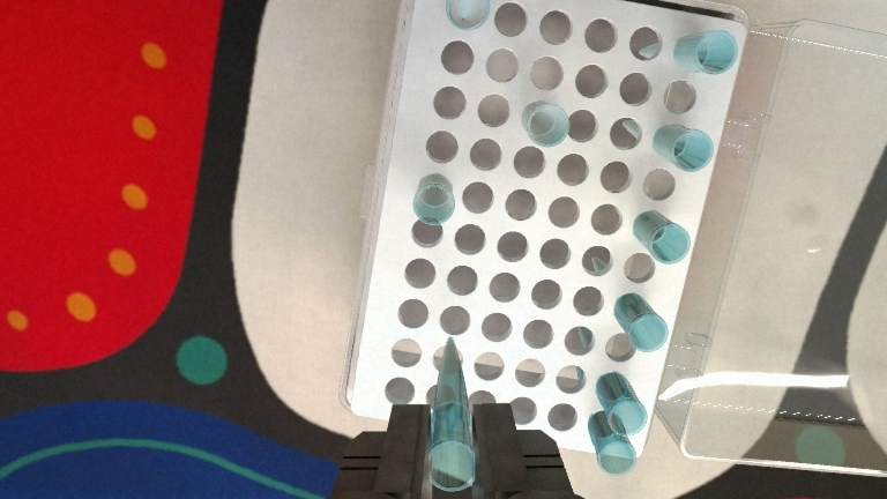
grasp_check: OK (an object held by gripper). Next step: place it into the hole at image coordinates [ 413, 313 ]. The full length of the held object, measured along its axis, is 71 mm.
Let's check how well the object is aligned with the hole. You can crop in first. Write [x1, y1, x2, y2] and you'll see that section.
[370, 260, 560, 450]
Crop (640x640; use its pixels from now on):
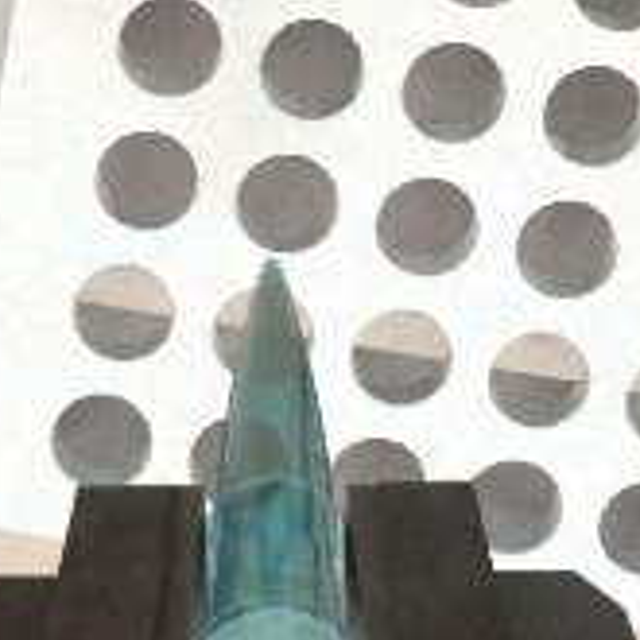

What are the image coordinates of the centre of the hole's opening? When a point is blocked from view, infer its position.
[146, 180]

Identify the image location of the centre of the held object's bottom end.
[271, 267]

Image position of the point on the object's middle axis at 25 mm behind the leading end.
[273, 381]

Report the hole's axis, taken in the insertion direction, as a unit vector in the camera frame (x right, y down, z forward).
[0.00, -0.24, 0.97]

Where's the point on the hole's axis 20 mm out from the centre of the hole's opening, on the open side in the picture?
[137, 272]

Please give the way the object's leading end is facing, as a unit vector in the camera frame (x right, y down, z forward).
[0.00, -0.20, 0.98]

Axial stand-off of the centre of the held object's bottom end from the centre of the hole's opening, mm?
2 mm

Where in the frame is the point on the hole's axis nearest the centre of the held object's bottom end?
[146, 187]

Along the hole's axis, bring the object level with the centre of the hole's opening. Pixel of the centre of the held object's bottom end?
[271, 258]

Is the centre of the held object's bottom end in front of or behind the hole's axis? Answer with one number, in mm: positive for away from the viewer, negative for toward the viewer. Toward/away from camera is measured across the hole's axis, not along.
6

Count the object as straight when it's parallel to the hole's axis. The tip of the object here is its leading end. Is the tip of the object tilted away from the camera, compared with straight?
Yes

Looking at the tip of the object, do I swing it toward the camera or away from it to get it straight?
Toward

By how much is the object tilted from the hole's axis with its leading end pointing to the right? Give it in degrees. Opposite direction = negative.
1

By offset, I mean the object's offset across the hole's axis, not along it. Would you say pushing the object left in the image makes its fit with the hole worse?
No

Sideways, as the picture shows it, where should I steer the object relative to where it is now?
Further left
